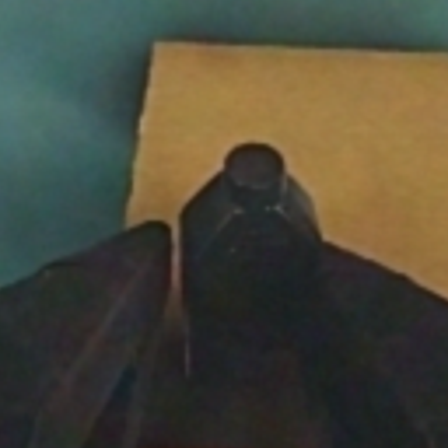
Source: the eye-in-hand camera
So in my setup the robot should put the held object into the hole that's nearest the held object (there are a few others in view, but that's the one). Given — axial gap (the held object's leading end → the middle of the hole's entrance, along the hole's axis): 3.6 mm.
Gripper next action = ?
Swing the held object's rear end 13° further from the camera, pivoting on its leading end. Roll it 11° clockwise, as seen from its rear end. Move the held object 3 mm to the right. Then guide it straight in.

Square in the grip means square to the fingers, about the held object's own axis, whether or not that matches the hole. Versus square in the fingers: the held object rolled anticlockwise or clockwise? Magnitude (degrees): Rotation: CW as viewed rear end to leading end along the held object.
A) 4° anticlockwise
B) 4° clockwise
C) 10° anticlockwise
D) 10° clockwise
C

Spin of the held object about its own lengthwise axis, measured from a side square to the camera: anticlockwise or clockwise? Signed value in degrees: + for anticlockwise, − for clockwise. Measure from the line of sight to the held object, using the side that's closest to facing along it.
12
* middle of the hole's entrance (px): (266, 348)
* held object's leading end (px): (245, 328)
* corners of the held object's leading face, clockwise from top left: (180, 306), (298, 293), (312, 350), (189, 364)
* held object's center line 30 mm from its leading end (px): (253, 192)
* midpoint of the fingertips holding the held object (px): (244, 273)
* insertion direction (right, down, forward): [-0.03, 0.82, 0.57]
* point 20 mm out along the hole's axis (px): (273, 241)
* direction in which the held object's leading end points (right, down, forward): [-0.02, 0.66, 0.75]
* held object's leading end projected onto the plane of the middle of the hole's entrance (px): (244, 346)
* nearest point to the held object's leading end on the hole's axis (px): (267, 330)
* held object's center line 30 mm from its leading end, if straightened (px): (254, 155)
